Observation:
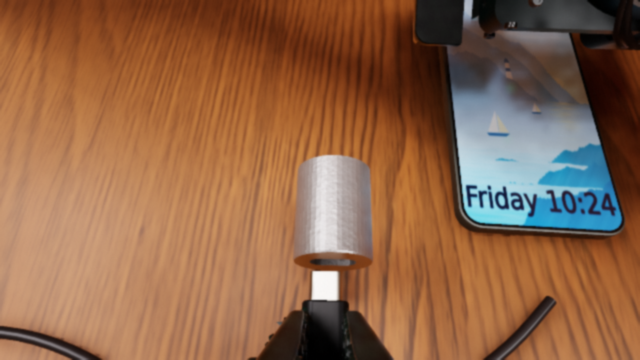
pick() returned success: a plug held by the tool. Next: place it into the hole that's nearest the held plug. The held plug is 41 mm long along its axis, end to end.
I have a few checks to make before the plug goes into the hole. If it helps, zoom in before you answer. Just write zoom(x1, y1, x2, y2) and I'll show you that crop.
zoom(270, 210, 420, 360)
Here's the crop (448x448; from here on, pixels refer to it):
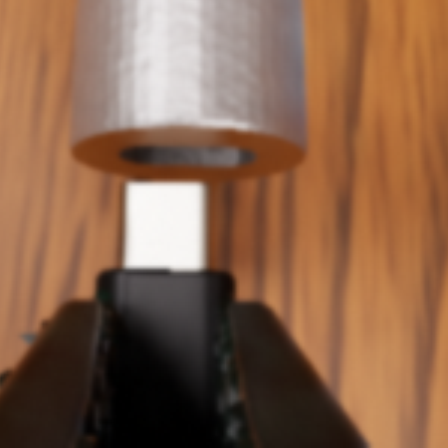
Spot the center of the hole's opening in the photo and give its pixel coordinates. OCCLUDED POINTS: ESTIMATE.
[187, 156]
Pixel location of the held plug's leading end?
[166, 184]
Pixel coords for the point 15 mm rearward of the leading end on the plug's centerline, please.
[164, 366]
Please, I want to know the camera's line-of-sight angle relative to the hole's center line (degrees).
77°
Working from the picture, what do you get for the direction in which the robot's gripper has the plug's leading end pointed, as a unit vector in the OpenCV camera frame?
[0.02, -0.92, 0.40]
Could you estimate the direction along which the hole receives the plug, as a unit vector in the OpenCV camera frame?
[0.02, -0.90, 0.43]
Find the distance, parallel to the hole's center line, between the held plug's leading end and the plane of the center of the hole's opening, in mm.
3.4 mm
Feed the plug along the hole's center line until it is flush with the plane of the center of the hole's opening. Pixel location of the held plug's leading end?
[167, 147]
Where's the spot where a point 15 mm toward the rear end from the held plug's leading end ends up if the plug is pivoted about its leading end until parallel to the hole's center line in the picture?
[163, 366]
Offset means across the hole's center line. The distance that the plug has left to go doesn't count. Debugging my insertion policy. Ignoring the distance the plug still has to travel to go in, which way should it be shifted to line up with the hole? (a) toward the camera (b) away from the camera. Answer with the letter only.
b
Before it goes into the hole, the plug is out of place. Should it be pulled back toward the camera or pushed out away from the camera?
Pushed out
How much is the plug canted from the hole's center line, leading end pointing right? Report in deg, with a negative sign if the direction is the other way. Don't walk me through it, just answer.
0
